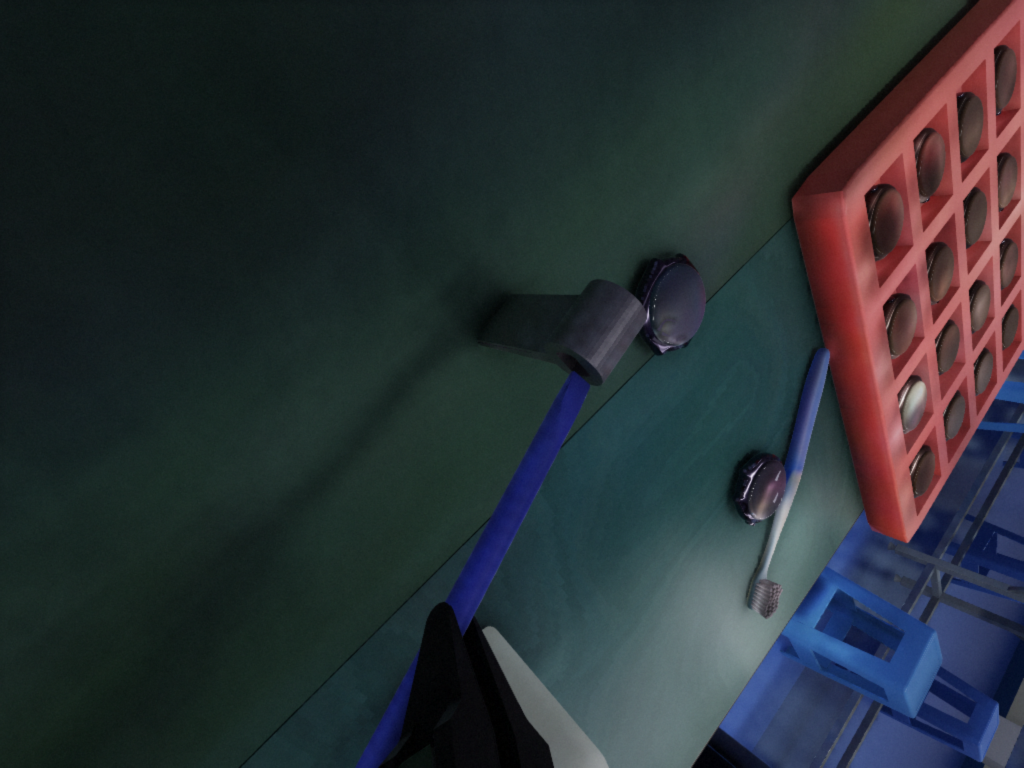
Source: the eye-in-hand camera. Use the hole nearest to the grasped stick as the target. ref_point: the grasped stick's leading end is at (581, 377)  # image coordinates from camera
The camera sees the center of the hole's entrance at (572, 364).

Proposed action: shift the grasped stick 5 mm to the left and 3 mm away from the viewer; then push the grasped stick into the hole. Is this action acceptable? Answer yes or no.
No. Tilt the grasped stick's back end 6 deg to the left and 6 deg away from the viewer, pivoting on its leading end. Then make that move, and push it straight in.

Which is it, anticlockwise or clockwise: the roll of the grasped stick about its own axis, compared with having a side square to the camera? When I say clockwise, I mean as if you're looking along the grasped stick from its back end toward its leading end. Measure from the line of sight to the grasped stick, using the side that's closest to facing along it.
clockwise

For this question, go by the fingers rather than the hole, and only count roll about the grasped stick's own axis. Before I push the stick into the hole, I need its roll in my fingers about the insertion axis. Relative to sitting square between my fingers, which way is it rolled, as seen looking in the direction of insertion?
Counterclockwise

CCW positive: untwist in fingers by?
-8°
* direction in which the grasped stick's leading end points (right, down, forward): [0.48, -0.82, 0.31]
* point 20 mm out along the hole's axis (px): (537, 415)
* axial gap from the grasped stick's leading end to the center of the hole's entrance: 3 mm
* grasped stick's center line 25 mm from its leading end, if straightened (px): (535, 443)
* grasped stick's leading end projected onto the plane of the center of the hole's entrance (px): (586, 370)
